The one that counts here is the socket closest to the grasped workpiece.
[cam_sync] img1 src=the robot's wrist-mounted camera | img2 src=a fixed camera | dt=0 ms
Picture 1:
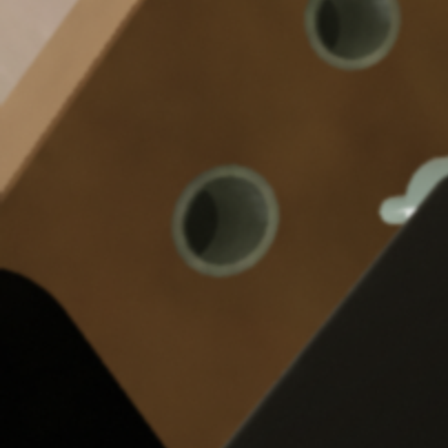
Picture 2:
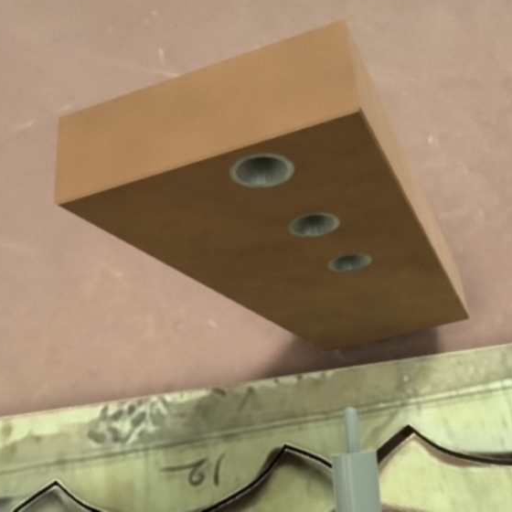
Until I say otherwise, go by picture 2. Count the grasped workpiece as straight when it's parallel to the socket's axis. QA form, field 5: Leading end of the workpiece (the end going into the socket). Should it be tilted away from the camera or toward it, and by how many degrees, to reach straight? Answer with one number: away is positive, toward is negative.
9°
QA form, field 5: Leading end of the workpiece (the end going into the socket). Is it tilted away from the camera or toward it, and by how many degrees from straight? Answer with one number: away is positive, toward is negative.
-9°
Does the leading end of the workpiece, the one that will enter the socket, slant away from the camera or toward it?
toward
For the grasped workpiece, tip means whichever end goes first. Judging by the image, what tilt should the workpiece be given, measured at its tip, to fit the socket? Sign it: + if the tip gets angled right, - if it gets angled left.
-3°
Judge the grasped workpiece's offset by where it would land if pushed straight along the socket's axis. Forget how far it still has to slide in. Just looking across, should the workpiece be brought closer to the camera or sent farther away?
farther away
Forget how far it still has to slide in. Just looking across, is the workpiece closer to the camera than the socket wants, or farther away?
closer
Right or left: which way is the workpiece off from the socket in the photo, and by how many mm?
Right, 1.9 mm
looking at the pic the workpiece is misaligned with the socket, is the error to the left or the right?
to the right
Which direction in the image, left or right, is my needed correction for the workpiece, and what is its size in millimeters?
Left, 1.9 mm
